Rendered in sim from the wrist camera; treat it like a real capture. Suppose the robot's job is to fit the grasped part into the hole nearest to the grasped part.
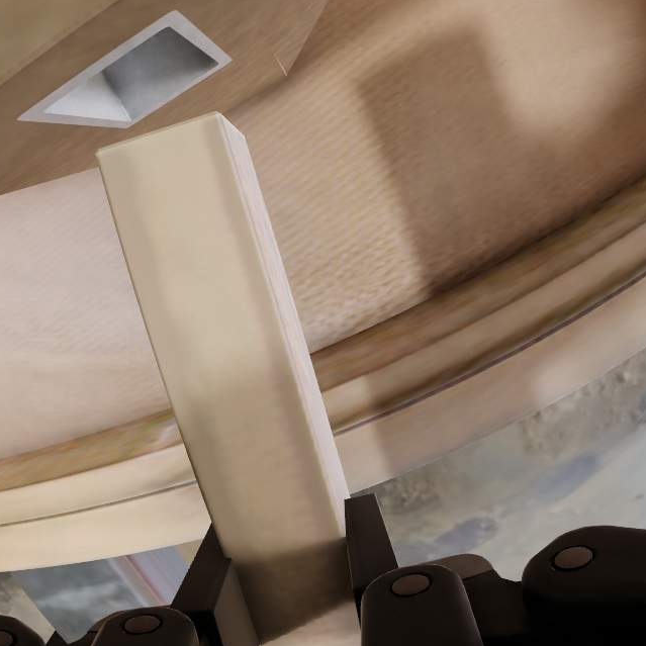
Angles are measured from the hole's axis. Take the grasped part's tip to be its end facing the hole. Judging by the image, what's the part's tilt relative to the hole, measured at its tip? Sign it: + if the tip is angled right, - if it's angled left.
14.2°
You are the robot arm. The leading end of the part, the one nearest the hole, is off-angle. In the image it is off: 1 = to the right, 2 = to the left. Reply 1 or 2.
1
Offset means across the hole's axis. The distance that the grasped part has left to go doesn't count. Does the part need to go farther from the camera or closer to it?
Closer to the camera, by 3.4 mm.
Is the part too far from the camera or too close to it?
Too far from the camera, by 3.4 mm.
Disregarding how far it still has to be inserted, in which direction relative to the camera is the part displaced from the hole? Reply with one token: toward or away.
away
